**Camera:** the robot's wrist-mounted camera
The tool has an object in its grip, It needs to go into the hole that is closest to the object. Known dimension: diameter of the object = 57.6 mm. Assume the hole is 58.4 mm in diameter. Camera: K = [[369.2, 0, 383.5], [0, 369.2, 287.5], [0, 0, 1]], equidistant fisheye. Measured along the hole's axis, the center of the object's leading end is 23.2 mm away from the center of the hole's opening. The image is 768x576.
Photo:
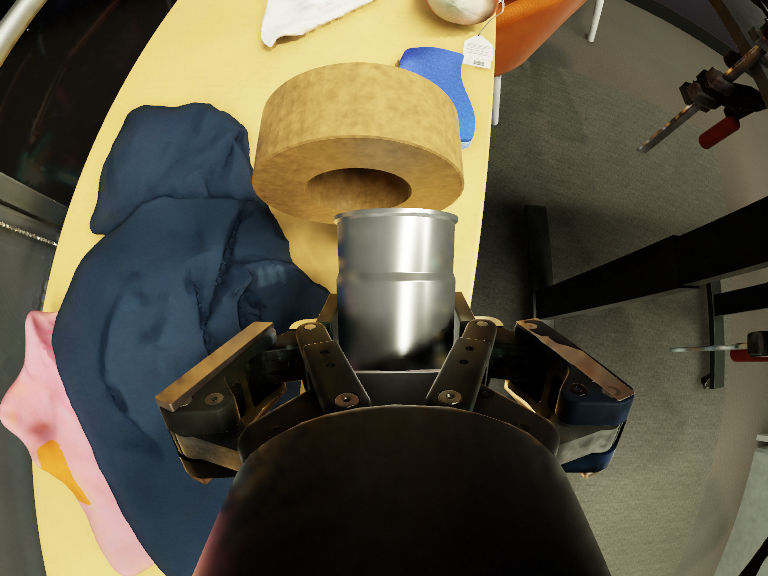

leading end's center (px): (395, 218)
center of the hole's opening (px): (357, 192)
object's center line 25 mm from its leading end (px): (395, 271)
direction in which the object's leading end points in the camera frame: [0.00, -1.00, -0.05]
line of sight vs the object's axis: 81.9°
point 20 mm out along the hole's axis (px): (357, 227)
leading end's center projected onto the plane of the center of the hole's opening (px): (395, 173)
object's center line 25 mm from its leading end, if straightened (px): (396, 270)
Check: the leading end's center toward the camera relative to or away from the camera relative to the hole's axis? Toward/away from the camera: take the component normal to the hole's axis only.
toward
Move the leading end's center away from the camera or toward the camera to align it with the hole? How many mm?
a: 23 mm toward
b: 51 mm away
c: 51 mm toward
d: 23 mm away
d
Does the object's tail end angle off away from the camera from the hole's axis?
yes
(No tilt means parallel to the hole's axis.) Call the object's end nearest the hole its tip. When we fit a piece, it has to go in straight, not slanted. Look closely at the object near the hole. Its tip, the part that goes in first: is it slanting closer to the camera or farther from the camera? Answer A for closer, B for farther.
A
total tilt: 11.8°
